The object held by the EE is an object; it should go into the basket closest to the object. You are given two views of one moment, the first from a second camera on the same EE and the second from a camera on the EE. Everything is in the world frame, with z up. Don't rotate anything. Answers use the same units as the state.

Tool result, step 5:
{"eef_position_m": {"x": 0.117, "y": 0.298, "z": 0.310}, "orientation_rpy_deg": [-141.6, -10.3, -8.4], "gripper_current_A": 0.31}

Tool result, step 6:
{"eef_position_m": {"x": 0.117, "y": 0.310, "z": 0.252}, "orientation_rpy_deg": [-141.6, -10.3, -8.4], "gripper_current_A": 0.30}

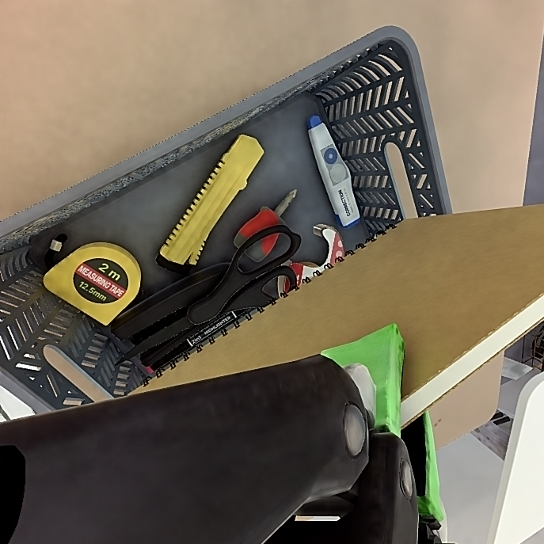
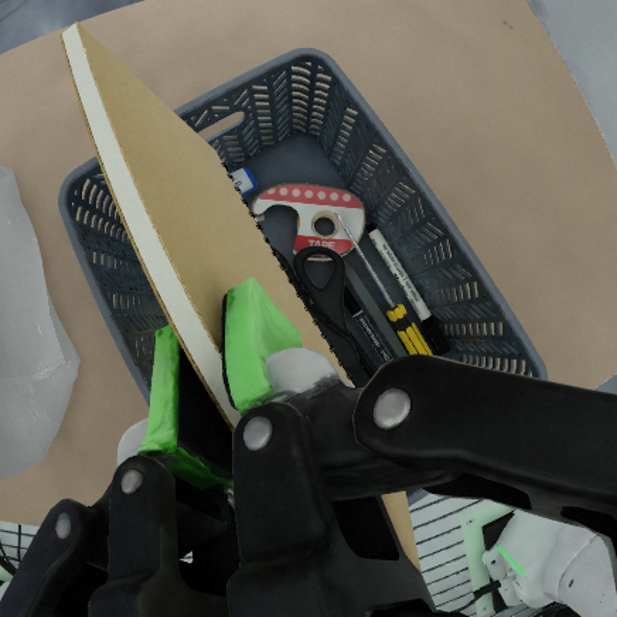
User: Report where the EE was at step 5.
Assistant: {"x": 0.117, "y": 0.298, "z": 0.310}
